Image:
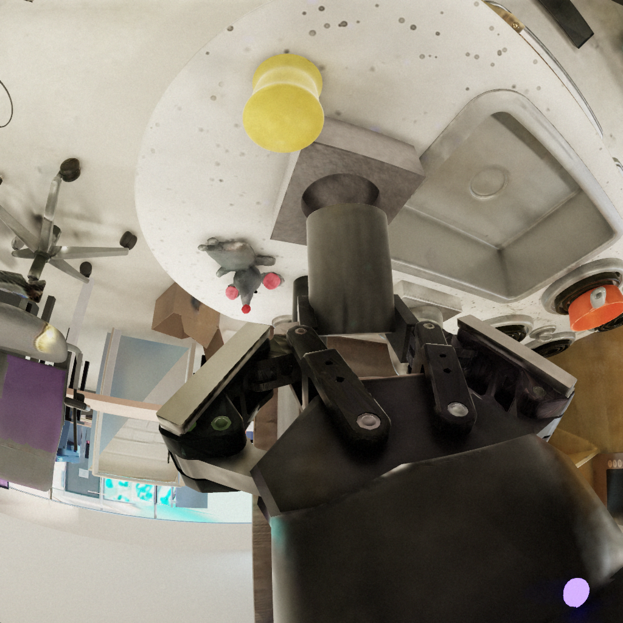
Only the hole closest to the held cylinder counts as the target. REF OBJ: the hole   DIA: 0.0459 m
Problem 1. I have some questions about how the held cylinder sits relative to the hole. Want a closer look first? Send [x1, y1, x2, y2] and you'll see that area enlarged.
[230, 70, 480, 320]
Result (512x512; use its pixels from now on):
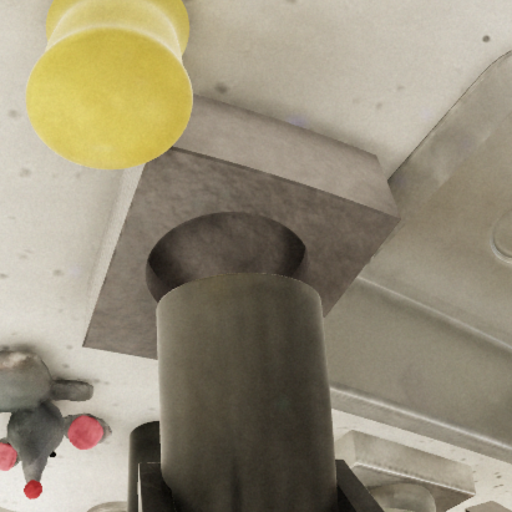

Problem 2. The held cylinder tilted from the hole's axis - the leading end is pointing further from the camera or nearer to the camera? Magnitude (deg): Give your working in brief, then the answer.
If it were straight, the held cylinder would be seen about 48° from end-on
It's seen about 68° from end-on
Its tail end leans 68 - 48 = 20° further from the camera, so its leading end points nearer to the camera
So: Nearer, 20 degrees

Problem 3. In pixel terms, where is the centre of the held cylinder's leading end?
(238, 306)

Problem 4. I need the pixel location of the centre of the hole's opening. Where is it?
(228, 274)

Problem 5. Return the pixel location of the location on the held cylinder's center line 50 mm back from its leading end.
(250, 495)

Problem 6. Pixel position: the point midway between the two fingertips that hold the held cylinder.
(239, 491)

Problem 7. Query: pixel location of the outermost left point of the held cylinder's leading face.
(157, 312)

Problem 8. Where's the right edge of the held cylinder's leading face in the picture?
(320, 302)

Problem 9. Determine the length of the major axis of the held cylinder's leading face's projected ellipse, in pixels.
165 px

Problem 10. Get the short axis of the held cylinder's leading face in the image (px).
62 px

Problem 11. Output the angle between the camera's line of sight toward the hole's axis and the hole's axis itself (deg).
45 degrees

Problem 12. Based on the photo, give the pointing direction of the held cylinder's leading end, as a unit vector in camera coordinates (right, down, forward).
[-0.04, -0.99, 0.10]

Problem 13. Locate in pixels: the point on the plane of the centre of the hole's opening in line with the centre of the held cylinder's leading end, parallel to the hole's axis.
(235, 274)
